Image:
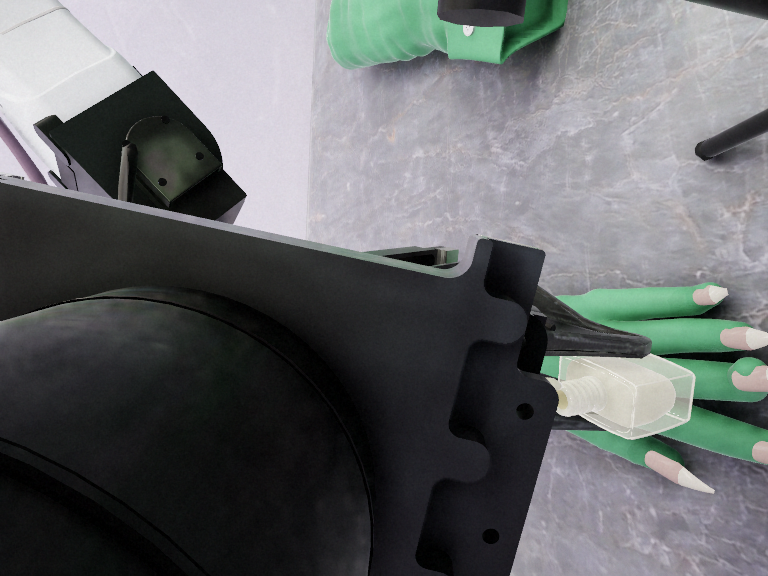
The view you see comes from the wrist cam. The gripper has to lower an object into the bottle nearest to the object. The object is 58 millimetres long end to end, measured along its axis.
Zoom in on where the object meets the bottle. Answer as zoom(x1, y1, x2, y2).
zoom(520, 320, 620, 420)
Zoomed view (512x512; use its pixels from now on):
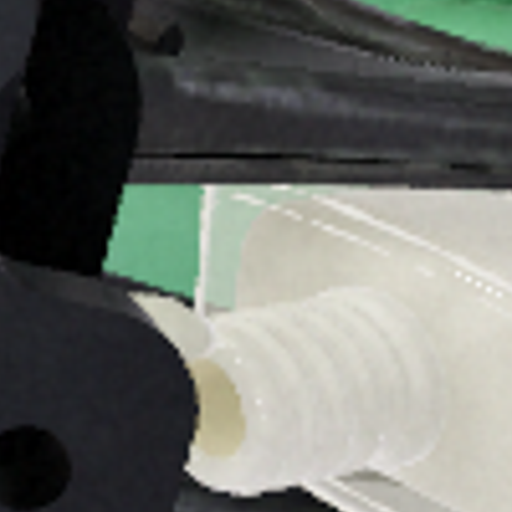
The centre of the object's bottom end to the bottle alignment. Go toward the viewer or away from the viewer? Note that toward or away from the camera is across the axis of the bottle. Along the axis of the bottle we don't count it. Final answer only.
away
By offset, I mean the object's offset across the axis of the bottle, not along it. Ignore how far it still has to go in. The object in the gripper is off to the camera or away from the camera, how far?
To the camera, 5.6 mm.
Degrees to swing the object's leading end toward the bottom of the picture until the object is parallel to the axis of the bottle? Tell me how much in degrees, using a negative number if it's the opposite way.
-13
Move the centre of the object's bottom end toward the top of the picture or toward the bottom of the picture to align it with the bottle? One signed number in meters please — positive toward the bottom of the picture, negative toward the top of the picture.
0.0045
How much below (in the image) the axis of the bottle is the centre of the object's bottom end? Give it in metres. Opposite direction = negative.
-0.0045
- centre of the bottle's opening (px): (205, 408)
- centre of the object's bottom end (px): (206, 336)
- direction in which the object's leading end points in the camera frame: [0.93, 0.17, 0.32]
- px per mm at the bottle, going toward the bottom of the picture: 15.7
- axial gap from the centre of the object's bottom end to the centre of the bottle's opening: 0.0034 m
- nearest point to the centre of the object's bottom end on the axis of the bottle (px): (164, 415)
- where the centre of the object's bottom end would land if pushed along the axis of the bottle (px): (247, 329)
